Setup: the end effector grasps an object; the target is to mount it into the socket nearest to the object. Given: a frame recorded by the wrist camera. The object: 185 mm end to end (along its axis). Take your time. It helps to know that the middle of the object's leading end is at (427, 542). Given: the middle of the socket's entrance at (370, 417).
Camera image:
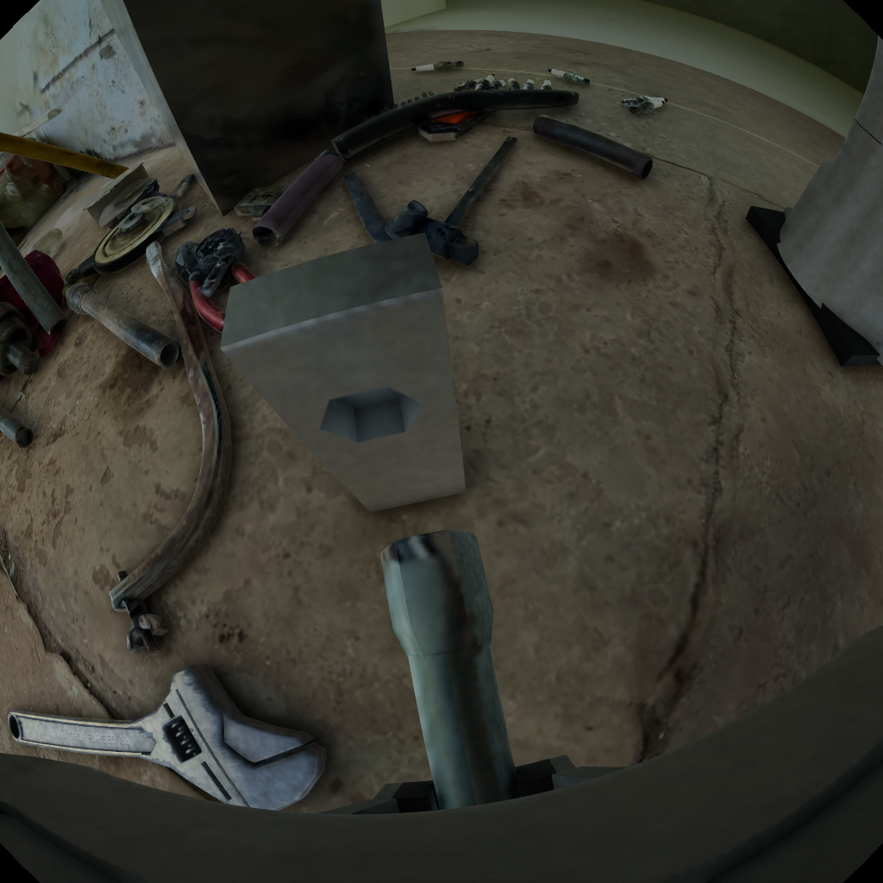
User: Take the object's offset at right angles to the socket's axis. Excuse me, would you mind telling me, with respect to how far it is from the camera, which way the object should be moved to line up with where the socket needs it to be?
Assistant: Nearer the camera
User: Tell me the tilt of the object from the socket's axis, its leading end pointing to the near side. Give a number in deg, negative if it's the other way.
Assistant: 0
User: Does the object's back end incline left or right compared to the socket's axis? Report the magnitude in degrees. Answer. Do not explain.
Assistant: left, 1 degree
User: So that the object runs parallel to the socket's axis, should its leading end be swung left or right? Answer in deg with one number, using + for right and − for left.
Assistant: -1
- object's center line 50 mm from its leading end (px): (460, 719)
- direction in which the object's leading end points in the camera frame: [-0.18, -0.89, 0.42]
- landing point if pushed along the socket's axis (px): (405, 428)
